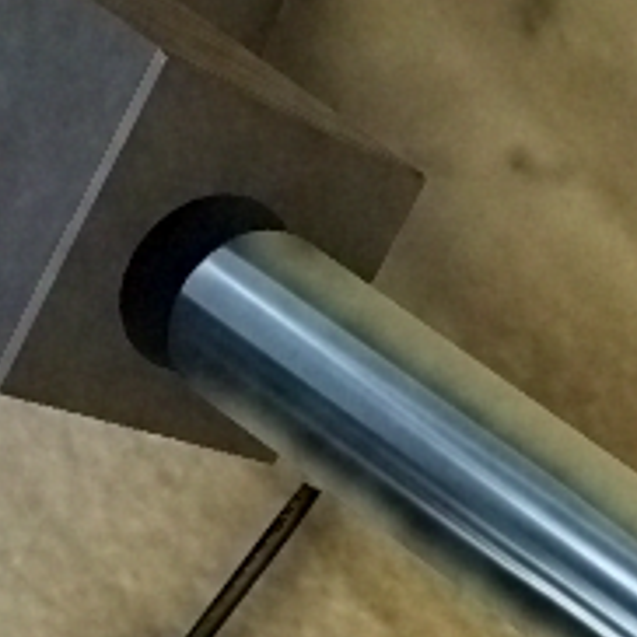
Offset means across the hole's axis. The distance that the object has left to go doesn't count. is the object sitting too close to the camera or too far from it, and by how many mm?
too close to the camera, 2.2 mm
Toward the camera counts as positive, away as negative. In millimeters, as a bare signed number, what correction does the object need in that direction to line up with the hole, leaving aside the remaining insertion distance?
-2.2
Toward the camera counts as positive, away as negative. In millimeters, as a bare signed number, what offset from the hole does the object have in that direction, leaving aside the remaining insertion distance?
2.2
